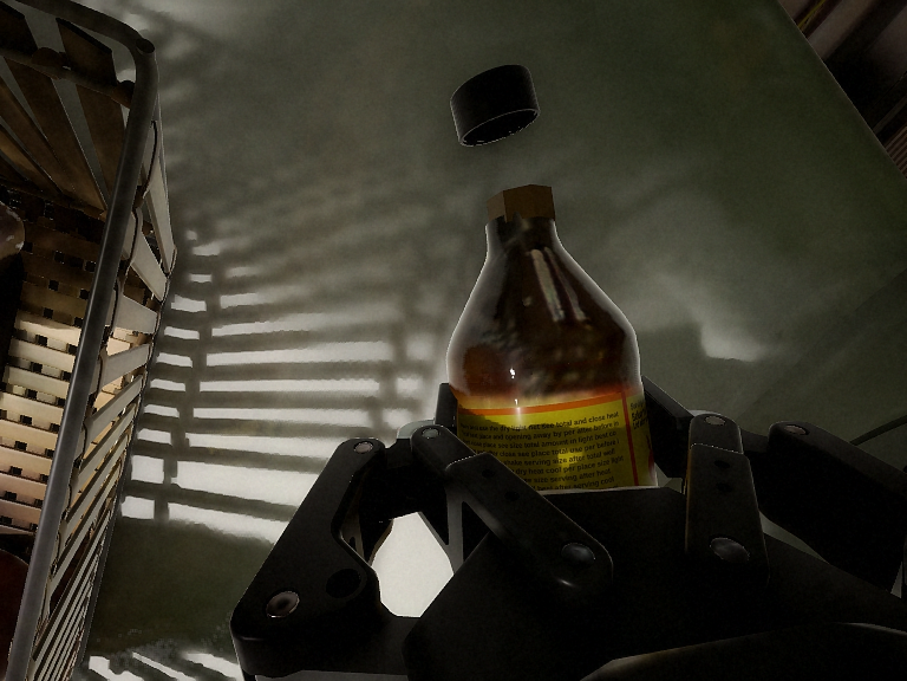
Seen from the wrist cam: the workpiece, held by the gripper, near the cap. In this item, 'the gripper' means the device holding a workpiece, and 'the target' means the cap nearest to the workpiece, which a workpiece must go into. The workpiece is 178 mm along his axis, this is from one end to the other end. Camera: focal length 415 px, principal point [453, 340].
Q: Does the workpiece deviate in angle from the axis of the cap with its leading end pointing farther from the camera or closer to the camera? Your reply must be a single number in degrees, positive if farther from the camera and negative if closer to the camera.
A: 12.5
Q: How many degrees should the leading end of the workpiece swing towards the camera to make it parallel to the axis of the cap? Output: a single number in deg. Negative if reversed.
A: 12.5
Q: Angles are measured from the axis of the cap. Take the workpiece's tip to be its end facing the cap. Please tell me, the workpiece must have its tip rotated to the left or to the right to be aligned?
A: To the left.
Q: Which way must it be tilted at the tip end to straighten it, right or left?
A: left
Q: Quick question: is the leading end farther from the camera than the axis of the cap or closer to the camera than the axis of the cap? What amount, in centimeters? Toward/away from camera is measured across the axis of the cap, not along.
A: 0.04 cm farther
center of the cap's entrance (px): [499, 128]
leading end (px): [519, 197]
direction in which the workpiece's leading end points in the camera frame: [-0.14, -0.99, 0.03]
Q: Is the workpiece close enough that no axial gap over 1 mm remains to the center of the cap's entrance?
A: no
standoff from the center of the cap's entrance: 2.59 cm
